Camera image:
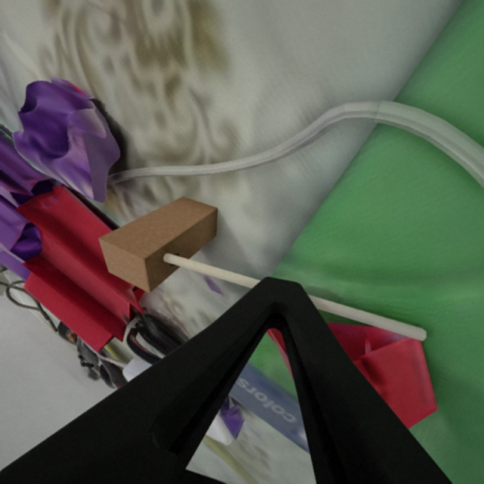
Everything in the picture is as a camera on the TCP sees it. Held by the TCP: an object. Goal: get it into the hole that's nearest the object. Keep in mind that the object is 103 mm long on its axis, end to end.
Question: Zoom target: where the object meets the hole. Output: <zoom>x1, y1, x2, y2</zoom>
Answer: <zoom>130, 210, 230, 310</zoom>
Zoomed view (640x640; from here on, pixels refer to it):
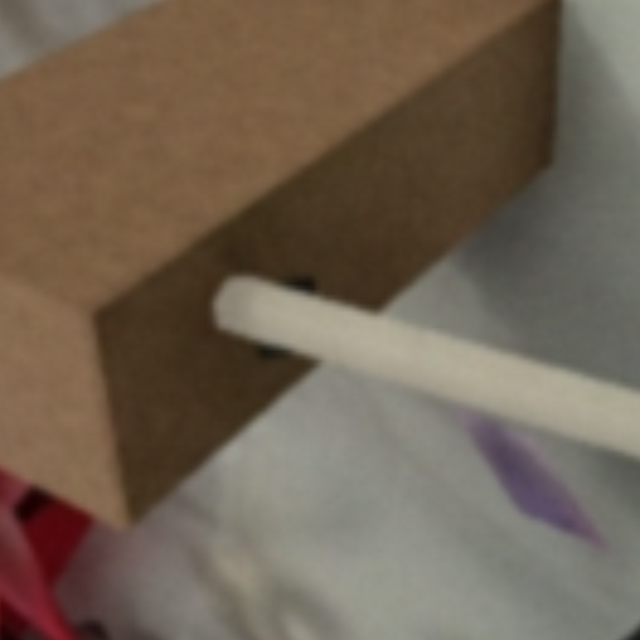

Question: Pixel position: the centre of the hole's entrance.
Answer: (287, 317)

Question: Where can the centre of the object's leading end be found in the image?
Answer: (227, 300)

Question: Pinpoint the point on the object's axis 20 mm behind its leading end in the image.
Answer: (479, 376)

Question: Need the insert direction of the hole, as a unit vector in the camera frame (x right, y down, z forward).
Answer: [-0.90, -0.33, 0.30]

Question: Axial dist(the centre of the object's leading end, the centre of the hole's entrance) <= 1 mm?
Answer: yes

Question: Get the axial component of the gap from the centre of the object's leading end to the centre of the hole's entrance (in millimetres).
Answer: 0.6

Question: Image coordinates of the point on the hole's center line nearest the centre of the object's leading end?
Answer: (294, 320)

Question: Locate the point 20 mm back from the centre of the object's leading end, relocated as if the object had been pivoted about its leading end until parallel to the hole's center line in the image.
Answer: (463, 404)

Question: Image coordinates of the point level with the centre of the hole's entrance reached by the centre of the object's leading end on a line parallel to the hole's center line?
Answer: (221, 297)

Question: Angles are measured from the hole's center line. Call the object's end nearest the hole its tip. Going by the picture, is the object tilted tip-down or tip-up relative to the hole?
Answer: tip-down

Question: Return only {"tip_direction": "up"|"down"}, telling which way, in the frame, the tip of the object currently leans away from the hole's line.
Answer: {"tip_direction": "down"}

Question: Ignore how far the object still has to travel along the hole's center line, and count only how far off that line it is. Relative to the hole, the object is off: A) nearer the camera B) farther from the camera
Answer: A

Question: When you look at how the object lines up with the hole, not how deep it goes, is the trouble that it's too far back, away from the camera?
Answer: No

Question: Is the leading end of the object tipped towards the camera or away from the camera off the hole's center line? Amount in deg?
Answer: 2° towards
